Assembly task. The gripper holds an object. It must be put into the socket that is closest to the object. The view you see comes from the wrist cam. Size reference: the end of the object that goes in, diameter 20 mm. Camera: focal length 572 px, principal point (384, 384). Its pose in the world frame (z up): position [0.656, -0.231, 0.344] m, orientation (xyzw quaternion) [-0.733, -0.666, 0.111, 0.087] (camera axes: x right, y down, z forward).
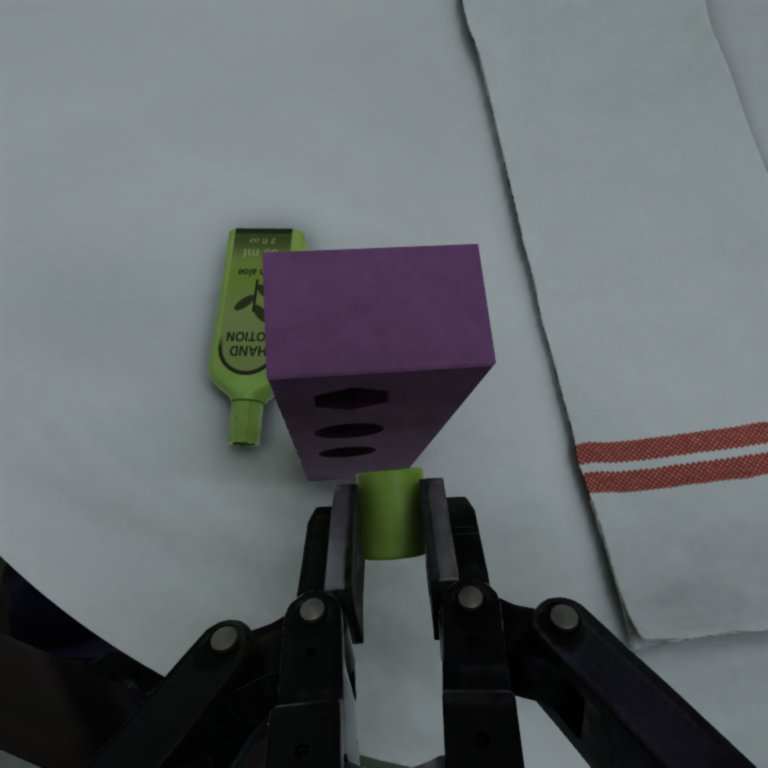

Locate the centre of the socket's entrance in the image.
(349, 431)

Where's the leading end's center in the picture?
(389, 470)

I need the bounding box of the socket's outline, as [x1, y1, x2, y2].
[314, 423, 383, 438]

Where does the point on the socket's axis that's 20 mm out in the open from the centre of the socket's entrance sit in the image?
(354, 498)

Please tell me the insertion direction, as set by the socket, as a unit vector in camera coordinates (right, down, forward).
[-0.09, -0.96, 0.28]

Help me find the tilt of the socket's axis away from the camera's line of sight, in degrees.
78

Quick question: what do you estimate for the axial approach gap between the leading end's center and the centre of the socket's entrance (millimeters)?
13.0

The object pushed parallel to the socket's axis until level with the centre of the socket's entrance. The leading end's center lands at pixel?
(385, 426)

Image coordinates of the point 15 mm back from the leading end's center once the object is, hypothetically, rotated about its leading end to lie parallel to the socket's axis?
(394, 523)

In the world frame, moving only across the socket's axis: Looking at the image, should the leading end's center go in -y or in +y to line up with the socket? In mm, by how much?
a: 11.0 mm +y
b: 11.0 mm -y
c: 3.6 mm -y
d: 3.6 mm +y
b

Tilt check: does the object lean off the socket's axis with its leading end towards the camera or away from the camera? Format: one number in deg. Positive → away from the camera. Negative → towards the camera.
-6

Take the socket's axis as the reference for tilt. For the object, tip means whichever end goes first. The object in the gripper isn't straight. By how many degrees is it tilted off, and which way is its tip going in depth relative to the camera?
6°, tip toward the camera

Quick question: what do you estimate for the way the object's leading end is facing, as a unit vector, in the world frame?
[-0.99, -0.01, 0.10]

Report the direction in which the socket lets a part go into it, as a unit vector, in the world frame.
[-1.00, 0.00, 0.00]

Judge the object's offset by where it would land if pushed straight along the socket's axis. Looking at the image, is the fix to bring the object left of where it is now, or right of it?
The fix is to bring it left.

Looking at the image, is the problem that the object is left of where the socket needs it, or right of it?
It's right of it.

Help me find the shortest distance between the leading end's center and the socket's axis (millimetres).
11.1
